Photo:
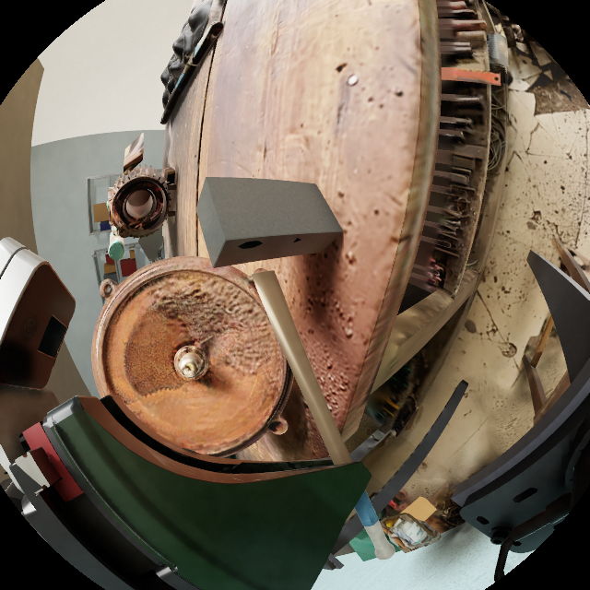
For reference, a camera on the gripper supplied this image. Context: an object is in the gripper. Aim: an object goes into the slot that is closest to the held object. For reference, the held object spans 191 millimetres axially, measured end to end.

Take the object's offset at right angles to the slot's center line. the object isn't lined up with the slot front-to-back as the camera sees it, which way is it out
back, away from the camera
